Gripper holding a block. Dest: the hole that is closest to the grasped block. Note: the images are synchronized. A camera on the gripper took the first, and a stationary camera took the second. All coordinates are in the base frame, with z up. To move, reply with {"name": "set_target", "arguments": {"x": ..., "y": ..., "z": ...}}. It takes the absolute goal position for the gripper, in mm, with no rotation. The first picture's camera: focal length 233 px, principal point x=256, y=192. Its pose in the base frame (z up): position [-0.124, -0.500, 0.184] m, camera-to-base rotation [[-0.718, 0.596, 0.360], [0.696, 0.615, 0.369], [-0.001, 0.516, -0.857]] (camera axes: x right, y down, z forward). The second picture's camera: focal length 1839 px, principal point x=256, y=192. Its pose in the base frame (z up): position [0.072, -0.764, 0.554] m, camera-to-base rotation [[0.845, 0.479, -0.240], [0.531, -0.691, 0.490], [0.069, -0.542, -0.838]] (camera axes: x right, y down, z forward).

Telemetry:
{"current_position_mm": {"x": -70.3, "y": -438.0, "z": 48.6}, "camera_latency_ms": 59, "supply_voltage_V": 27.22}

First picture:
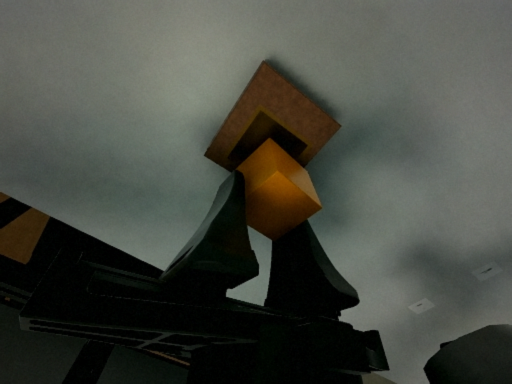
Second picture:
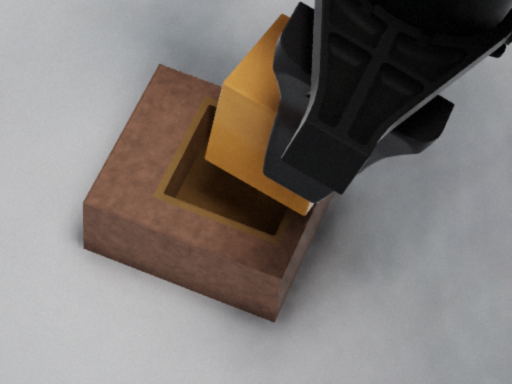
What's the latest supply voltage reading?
27.22 V

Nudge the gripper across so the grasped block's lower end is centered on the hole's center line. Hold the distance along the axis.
{"name": "set_target", "arguments": {"x": -79.4, "y": -449.4, "z": 48.6}}
